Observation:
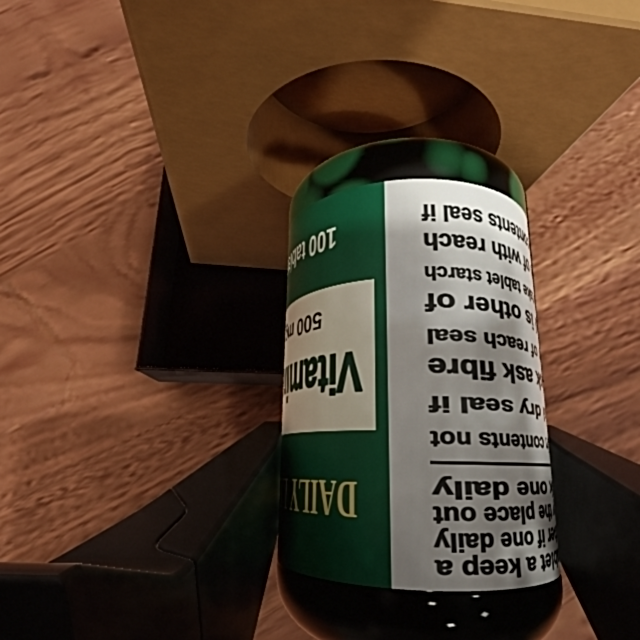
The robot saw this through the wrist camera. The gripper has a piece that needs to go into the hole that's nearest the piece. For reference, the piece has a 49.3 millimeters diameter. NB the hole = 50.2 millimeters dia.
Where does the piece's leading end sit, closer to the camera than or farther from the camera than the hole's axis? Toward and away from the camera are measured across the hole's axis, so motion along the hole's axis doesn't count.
farther

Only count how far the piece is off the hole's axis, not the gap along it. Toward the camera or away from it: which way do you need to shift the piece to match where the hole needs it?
Toward

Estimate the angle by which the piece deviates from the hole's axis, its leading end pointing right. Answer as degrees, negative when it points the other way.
-1

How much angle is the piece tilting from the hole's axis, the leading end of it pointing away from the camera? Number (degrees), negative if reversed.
-1

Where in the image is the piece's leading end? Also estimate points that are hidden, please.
(402, 193)

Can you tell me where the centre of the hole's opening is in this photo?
(370, 153)

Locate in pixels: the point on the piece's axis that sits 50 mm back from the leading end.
(409, 425)

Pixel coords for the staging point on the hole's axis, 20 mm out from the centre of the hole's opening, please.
(370, 243)

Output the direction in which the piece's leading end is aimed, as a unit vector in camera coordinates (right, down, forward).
[0.02, -0.96, 0.27]

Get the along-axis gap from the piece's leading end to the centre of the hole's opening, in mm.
3 mm

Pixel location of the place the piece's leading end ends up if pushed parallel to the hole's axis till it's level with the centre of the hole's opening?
(402, 180)
